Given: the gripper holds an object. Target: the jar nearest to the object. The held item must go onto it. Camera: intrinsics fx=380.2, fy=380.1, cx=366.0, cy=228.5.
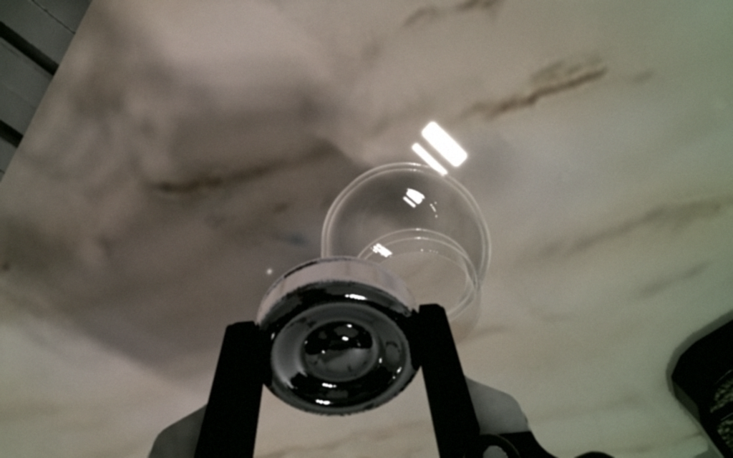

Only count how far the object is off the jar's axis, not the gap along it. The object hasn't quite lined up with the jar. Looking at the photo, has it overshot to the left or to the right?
It has overshot to the left.
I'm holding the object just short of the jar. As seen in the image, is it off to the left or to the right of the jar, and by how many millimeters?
To the left, 26.1 mm
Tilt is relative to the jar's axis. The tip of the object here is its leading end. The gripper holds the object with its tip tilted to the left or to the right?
The tip is tilted to the left.
